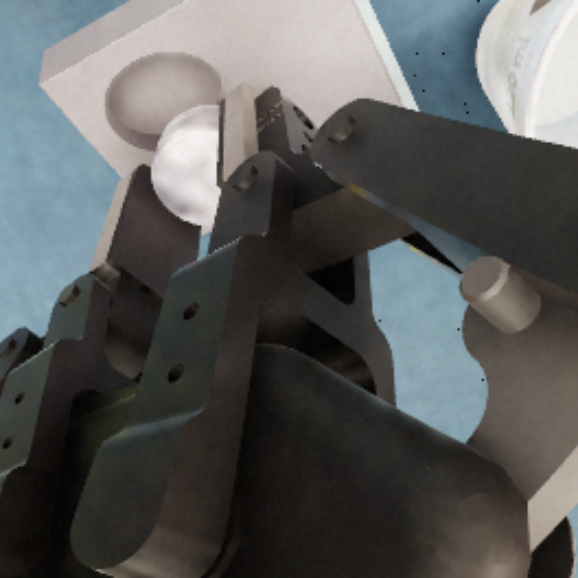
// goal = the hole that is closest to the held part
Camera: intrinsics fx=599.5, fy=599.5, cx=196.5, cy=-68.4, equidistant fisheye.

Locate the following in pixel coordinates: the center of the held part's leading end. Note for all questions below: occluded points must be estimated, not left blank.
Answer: (215, 156)
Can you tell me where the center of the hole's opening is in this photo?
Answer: (166, 104)
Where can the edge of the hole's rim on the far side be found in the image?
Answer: (178, 149)
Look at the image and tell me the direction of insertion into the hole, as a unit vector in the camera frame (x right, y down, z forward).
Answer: [-0.15, -0.32, 0.93]
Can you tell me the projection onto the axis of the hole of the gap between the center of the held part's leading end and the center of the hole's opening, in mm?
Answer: 10.1
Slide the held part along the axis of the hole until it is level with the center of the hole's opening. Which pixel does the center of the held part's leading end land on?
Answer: (208, 131)
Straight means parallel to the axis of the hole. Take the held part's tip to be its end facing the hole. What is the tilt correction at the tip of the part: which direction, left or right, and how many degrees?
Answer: Left, 14°
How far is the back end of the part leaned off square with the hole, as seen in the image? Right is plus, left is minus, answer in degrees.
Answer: -14°
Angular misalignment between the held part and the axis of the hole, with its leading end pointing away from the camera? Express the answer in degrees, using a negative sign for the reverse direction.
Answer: 16
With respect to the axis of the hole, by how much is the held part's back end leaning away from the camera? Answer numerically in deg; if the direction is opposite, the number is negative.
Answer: -16
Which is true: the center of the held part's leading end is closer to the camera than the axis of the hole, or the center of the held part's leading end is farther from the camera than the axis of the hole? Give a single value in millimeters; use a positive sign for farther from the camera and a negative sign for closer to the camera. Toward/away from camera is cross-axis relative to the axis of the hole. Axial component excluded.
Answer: 11.4
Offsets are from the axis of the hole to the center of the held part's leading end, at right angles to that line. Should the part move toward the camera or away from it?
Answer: toward
